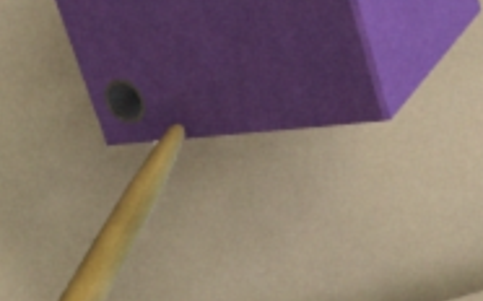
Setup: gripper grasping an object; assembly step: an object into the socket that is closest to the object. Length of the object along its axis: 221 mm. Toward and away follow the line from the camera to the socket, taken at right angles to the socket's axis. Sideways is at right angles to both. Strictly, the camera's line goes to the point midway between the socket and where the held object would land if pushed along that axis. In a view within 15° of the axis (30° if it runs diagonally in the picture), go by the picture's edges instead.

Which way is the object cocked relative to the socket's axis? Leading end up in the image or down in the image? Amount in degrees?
11 degrees up
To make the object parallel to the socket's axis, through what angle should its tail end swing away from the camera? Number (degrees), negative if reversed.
3
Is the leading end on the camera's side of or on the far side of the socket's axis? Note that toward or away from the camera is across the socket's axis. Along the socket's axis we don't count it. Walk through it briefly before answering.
Leading end at (178, 129), socket at (124, 101)
Gap along the axis ≈ 1.9 mm
Pushed straight in, it lands at (185, 123)
Its miss has a component of 31.3 px towards the camera
Scale that way ≈ 5.58 px/mm
Offset = 31.3 / 5.58 = 5.6 mm
Answer: camera's side
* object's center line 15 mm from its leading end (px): (141, 195)
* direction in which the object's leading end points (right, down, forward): [0.27, -0.53, 0.80]
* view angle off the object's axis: 39 degrees
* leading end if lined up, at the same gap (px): (117, 107)
